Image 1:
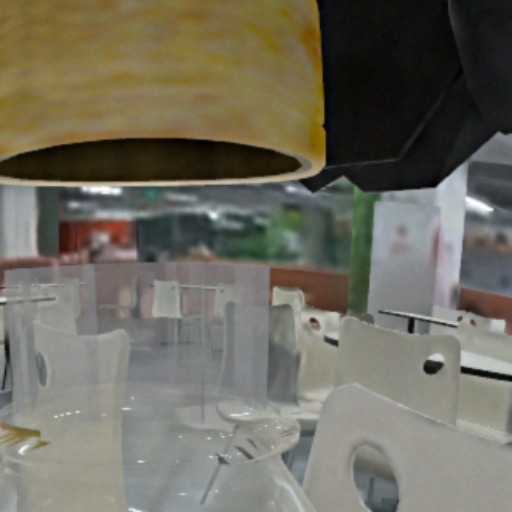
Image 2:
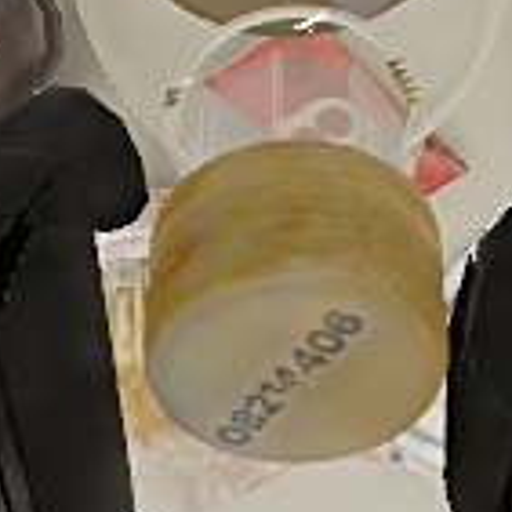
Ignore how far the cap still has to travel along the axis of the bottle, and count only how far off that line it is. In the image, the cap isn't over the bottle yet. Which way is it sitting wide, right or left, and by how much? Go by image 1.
Right, 1 mm
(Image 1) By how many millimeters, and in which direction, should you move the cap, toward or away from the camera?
3 mm away from the camera
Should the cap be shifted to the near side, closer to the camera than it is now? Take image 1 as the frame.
No
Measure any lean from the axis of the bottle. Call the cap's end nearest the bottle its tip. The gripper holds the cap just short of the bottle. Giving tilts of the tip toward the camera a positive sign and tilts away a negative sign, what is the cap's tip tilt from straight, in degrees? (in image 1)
+2°
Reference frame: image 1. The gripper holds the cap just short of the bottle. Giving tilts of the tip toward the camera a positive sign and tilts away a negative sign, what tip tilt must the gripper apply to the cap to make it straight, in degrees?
-2°
